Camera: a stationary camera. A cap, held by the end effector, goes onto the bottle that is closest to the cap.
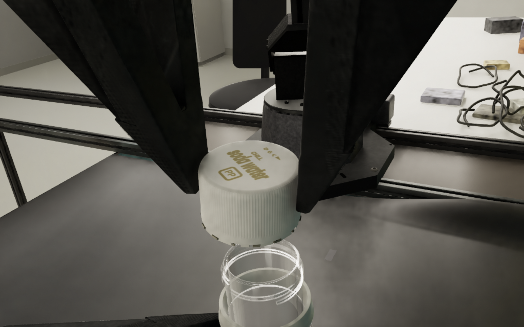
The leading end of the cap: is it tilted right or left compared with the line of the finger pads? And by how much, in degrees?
0 degrees
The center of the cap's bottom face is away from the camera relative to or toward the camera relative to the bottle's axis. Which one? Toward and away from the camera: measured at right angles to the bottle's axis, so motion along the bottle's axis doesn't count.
away
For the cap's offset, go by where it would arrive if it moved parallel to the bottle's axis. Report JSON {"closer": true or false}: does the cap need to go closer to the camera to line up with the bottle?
{"closer": true}
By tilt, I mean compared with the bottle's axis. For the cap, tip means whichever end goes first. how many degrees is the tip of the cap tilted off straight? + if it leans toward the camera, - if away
-6°
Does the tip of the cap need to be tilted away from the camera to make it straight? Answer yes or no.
no
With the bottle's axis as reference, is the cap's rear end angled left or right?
right
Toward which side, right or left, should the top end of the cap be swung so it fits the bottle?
left
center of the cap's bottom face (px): (251, 214)
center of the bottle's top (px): (261, 258)
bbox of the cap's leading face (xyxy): [201, 185, 301, 248]
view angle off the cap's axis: 52 degrees
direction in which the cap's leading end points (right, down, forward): [0.00, 0.85, 0.53]
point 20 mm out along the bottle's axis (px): (256, 204)
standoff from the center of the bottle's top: 14.7 mm
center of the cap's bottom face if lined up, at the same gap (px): (257, 219)
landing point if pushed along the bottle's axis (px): (254, 253)
